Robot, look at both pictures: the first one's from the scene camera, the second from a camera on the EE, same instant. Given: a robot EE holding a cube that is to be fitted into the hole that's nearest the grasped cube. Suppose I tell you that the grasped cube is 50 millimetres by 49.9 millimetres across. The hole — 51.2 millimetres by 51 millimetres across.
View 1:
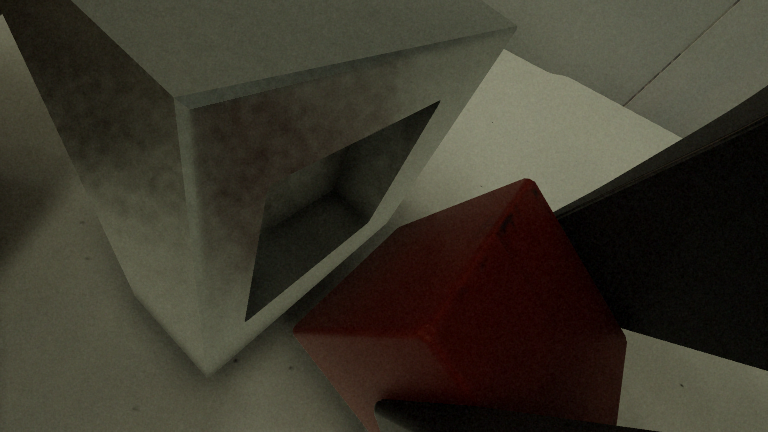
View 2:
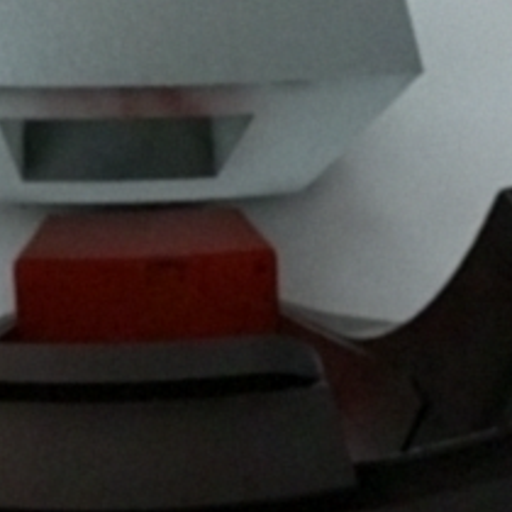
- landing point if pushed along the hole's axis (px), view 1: (351, 206)
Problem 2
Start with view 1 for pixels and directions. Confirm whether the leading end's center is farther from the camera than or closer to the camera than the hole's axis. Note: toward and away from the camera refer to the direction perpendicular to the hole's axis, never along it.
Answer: farther
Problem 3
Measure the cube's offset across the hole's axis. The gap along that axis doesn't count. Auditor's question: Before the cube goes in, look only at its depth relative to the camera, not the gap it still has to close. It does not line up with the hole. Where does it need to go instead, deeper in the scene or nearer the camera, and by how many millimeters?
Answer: Nearer the camera, 2.9 mm
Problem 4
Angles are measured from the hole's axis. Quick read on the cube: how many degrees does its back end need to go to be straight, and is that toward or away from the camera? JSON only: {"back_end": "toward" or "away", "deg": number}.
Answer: {"back_end": "toward", "deg": 18}
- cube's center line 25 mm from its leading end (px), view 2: (148, 335)
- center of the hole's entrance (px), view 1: (342, 212)
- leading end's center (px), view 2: (143, 231)
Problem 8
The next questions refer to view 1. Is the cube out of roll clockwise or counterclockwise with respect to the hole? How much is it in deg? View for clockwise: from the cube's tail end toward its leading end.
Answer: counterclockwise, 4 deg
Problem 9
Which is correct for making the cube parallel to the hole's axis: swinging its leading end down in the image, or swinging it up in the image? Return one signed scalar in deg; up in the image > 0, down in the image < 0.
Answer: -13
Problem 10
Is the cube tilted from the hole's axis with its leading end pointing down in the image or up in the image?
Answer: up
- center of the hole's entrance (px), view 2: (122, 154)
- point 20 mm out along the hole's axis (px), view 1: (403, 269)
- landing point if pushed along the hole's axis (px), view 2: (140, 154)
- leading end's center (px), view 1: (405, 255)
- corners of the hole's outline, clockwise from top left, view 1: (268, 185), (442, 99), (368, 222), (244, 323)
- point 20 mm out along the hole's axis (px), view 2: (126, 240)
